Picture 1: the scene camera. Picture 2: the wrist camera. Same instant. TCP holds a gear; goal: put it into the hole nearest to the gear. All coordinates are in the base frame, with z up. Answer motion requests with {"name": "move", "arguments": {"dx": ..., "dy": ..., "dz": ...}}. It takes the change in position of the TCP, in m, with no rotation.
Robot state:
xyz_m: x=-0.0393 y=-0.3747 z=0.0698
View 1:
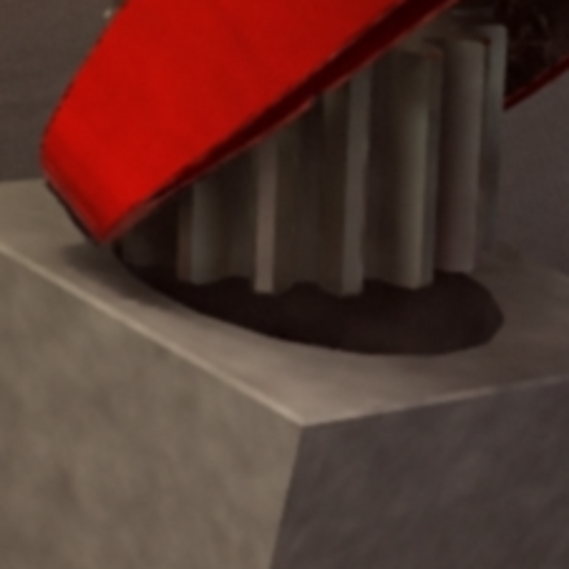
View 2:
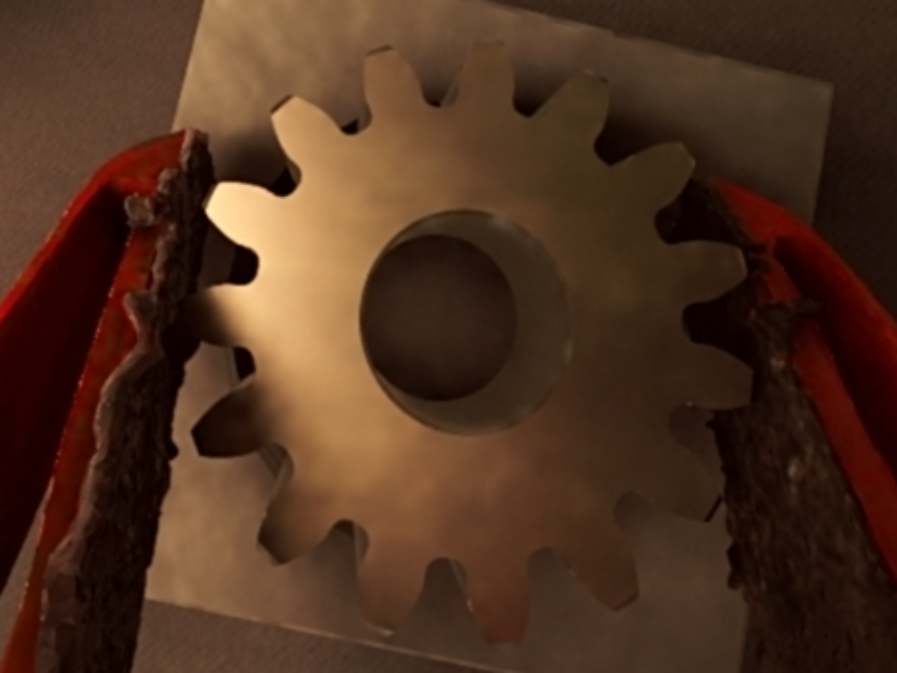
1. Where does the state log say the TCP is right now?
x=-0.0393 y=-0.3747 z=0.0698
